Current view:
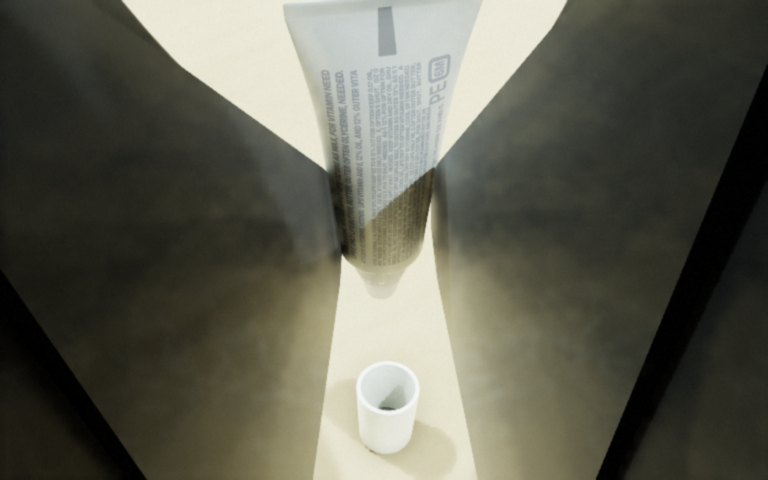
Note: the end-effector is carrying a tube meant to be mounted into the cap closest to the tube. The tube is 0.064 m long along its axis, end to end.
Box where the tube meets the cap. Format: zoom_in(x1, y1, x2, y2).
zoom_in(230, 90, 620, 480)
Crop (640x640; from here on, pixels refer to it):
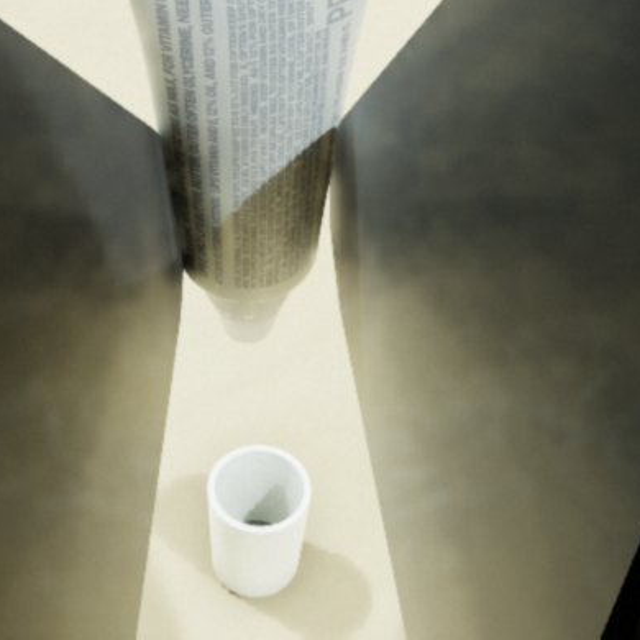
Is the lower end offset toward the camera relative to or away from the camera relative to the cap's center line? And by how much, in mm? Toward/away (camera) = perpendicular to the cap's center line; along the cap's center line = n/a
3 mm away
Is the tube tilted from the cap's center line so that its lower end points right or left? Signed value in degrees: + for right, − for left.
1
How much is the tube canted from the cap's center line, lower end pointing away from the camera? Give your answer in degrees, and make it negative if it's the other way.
12
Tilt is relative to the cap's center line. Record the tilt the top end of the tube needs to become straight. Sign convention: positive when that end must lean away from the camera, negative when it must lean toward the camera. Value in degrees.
12°
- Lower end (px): [247, 322]
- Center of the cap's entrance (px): [259, 487]
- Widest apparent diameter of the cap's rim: 89 px
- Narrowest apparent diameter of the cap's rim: 74 px
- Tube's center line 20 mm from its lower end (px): [249, 222]
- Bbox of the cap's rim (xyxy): [215, 451, 303, 525]
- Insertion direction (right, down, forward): [-0.04, 0.76, 0.65]
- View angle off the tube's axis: 33°
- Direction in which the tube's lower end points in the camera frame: [-0.01, 0.61, 0.79]
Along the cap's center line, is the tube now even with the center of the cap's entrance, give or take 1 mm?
No
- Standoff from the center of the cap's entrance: 31 mm
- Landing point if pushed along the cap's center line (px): [240, 469]
